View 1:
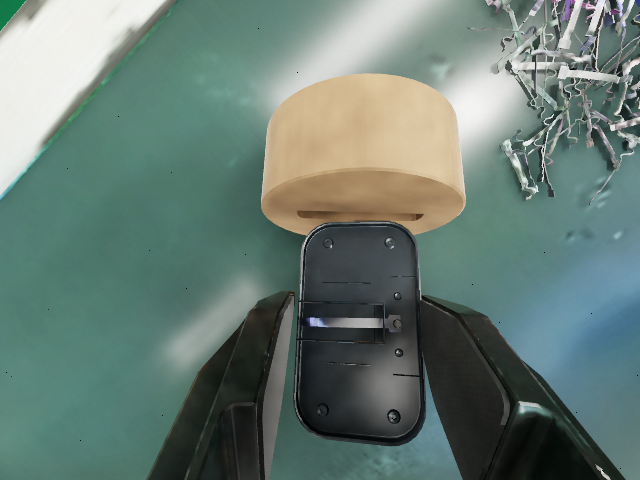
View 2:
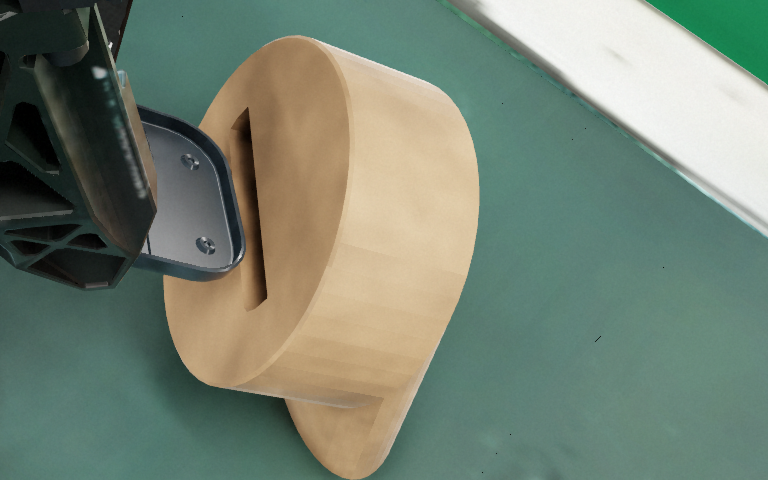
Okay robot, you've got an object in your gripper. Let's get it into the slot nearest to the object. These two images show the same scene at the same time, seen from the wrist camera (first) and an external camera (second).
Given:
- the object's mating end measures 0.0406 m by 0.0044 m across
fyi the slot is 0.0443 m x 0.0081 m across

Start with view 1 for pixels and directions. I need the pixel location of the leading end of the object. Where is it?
x=358, y=223

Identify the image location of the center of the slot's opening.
x=359, y=216

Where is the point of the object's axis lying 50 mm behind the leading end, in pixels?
x=357, y=371

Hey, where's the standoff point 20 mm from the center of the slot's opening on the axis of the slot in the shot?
x=359, y=271

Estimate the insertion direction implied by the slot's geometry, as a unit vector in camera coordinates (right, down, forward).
[0.03, -0.97, 0.26]

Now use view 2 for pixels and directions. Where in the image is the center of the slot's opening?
x=246, y=207

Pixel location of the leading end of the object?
x=232, y=209

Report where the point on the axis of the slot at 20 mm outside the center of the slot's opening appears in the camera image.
x=152, y=182

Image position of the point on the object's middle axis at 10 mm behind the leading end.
x=186, y=196

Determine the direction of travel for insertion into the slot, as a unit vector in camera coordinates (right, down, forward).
[0.80, 0.22, 0.57]

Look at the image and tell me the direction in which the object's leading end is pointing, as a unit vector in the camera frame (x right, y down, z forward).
[0.80, 0.23, 0.56]

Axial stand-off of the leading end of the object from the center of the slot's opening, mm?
2.1 mm

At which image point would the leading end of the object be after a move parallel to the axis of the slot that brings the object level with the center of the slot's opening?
x=242, y=211

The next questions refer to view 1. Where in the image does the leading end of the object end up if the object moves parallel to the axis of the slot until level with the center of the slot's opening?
x=358, y=217

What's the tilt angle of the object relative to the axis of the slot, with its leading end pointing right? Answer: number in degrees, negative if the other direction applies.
0.5

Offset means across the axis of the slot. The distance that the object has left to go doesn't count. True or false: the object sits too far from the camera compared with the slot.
True

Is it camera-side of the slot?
No.

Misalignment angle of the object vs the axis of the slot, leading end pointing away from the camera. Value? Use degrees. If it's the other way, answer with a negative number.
0.1

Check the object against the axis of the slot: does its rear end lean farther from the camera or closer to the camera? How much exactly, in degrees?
Closer, 0.1°

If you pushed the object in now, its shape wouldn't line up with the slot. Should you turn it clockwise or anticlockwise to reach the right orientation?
Turn it clockwise.

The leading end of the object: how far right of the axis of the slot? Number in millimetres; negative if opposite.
-0.2

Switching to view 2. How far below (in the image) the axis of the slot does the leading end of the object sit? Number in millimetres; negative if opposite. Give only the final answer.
1.0

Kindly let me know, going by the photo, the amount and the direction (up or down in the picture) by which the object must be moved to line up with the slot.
Up, 1.0 mm
